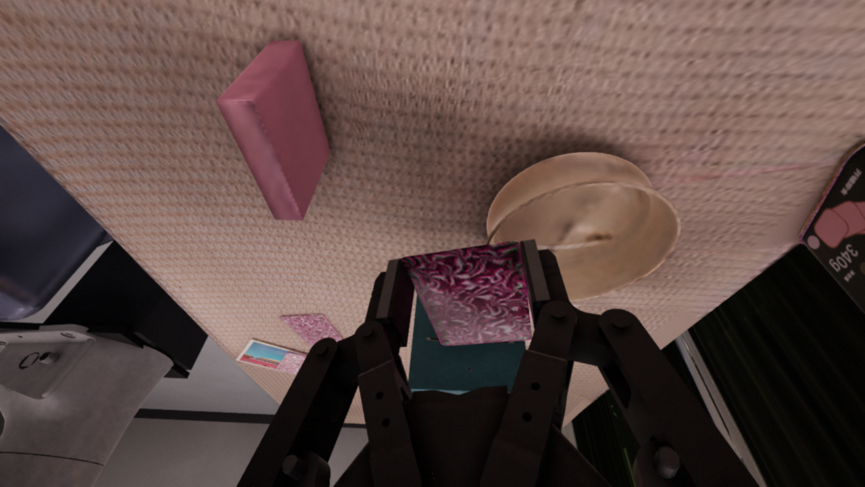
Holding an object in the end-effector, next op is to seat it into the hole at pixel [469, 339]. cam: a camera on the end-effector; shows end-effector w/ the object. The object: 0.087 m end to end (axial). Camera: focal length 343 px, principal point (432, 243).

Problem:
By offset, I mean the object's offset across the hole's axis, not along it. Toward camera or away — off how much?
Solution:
19.4 mm toward the camera.
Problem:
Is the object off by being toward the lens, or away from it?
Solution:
Toward the lens, 19.4 mm.
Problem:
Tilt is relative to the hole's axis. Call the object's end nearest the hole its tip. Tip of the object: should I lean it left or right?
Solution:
Left.
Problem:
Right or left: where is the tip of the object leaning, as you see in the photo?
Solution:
right
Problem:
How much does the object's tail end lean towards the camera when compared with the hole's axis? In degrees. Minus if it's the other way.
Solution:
-3
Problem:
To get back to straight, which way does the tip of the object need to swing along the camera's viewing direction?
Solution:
Away from the camera
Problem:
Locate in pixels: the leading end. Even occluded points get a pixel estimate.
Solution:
(485, 342)
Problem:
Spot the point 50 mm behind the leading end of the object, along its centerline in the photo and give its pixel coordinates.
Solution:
(472, 296)
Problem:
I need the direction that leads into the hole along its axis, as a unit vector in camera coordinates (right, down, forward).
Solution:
[0.07, 0.65, 0.76]
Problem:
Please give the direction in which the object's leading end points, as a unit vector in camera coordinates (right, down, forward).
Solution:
[0.25, 0.69, 0.68]
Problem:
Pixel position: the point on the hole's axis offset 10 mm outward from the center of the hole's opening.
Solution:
(469, 333)
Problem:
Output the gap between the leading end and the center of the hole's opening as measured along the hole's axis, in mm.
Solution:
39.0 mm
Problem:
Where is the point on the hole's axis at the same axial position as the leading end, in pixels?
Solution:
(470, 313)
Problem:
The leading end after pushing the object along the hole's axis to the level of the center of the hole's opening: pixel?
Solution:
(482, 366)
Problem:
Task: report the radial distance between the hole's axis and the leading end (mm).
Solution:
22.5 mm
